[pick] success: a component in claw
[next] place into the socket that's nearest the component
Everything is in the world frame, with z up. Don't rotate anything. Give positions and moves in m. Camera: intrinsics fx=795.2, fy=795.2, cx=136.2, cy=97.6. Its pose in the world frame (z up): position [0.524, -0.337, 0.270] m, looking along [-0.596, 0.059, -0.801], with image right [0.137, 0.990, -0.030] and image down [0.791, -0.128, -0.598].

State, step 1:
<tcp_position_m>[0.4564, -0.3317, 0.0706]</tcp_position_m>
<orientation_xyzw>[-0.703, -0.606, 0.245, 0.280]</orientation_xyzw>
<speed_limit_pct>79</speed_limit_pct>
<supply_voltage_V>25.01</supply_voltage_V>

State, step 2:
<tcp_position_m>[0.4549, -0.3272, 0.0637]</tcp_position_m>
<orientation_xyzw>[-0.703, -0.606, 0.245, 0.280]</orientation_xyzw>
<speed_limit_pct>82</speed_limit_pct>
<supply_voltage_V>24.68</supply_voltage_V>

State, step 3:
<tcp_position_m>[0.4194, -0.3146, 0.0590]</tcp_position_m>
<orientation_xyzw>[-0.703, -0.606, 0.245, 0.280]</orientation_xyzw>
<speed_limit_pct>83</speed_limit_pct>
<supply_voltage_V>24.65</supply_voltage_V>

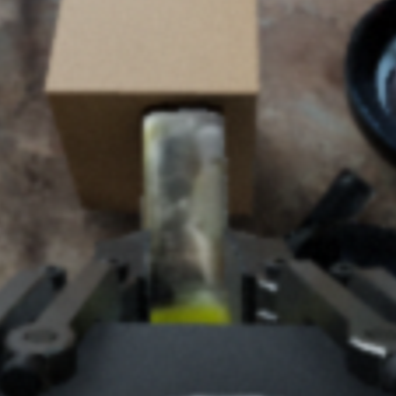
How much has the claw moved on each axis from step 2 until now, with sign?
[-0.0355, 0.0126, -0.0047]
